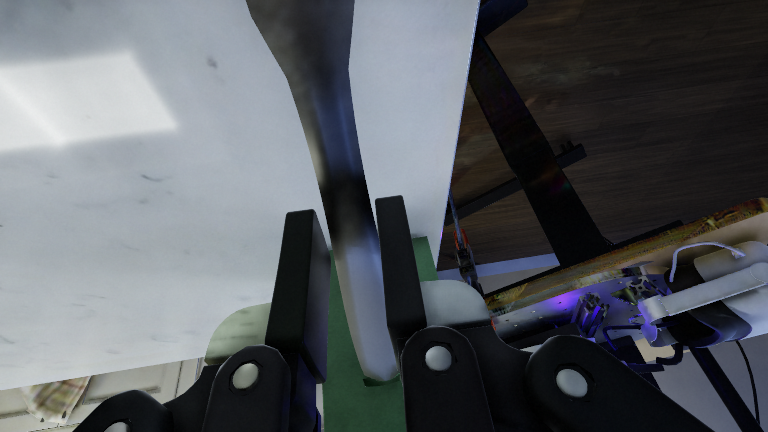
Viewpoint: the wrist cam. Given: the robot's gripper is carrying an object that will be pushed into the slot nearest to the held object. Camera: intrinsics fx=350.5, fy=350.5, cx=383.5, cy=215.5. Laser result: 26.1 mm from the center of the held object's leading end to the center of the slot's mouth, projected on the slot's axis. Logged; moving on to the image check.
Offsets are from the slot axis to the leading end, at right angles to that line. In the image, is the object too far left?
No
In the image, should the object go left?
Yes
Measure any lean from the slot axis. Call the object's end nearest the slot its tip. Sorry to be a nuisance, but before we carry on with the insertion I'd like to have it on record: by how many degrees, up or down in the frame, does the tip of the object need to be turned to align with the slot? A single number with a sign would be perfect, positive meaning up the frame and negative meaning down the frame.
+16°
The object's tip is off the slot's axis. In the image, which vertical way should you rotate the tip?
Up
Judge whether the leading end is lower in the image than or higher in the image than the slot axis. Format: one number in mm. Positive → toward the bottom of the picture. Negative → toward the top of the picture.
4
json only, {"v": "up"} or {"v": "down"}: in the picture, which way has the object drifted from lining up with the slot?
{"v": "down"}
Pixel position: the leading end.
[385, 377]
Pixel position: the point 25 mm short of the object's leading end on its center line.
[377, 342]
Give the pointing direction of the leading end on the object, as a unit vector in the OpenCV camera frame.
[0.12, 0.79, 0.60]
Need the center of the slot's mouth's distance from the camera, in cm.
18.4 cm
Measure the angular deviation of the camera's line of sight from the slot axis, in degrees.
12
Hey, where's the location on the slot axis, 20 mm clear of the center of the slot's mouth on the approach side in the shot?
[380, 370]
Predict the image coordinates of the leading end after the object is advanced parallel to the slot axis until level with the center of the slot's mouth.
[387, 390]
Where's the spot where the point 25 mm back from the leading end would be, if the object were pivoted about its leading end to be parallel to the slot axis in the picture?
[383, 361]
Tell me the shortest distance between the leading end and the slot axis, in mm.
5
